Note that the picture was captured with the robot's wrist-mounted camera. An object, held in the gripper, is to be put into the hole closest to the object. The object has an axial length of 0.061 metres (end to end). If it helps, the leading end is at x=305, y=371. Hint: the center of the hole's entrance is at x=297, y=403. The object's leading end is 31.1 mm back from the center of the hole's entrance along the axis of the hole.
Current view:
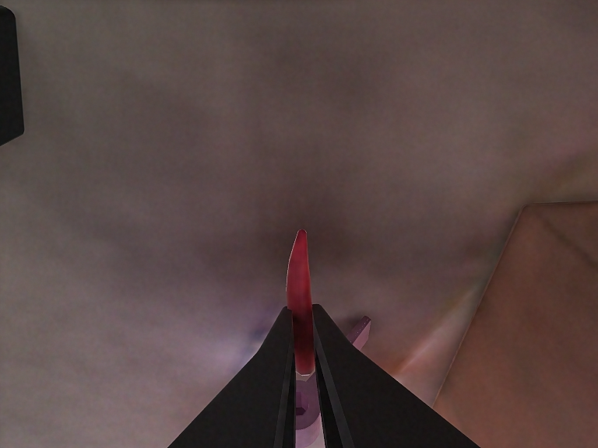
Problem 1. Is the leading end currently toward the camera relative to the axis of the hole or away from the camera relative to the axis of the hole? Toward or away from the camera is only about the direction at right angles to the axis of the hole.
Toward

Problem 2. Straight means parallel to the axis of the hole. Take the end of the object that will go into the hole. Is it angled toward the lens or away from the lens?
Toward the lens

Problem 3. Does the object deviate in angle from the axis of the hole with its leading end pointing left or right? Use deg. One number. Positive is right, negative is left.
+1
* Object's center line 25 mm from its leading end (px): x=302, y=320
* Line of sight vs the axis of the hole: 25°
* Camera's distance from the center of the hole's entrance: 16.3 cm
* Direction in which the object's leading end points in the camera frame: [0.05, 0.91, 0.40]
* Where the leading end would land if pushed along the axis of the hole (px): x=306, y=410
